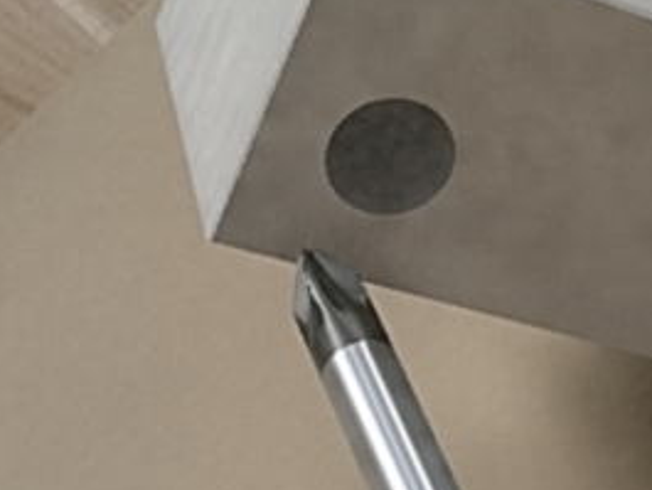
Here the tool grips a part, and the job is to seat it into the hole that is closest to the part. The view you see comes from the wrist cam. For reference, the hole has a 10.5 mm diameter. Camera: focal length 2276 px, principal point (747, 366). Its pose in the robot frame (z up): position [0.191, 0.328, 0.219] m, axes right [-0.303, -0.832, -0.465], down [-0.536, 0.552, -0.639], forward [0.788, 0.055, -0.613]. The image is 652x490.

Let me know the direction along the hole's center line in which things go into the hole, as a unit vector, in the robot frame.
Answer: [1.00, 0.00, 0.00]
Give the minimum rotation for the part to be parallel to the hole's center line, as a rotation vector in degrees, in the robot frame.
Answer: [0, 13, 0]
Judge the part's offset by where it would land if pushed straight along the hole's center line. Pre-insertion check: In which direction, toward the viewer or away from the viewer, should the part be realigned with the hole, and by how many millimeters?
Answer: Toward the viewer, 4.6 mm
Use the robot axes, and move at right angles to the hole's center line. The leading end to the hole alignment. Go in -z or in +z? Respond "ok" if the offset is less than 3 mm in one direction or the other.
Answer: ok
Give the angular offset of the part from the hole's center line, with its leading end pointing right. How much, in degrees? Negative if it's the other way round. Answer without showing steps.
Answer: -4
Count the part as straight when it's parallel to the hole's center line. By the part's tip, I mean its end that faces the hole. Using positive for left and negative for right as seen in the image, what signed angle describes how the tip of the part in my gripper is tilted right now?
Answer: 4°
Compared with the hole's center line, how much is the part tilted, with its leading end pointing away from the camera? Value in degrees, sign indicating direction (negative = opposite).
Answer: -12
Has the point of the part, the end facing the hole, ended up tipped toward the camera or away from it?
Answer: Toward the camera
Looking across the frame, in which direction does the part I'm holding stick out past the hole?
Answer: To the left.
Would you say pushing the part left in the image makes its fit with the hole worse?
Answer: Yes
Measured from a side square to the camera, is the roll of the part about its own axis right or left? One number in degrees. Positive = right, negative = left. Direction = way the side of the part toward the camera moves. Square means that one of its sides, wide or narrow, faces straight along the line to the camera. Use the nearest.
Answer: 33
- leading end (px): (308, 254)
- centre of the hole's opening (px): (390, 157)
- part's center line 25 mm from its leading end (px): (404, 470)
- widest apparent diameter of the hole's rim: 132 px
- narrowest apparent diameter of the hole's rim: 115 px
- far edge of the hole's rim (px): (408, 211)
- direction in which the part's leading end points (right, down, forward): [-0.40, -0.66, 0.63]
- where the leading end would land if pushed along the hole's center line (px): (303, 237)
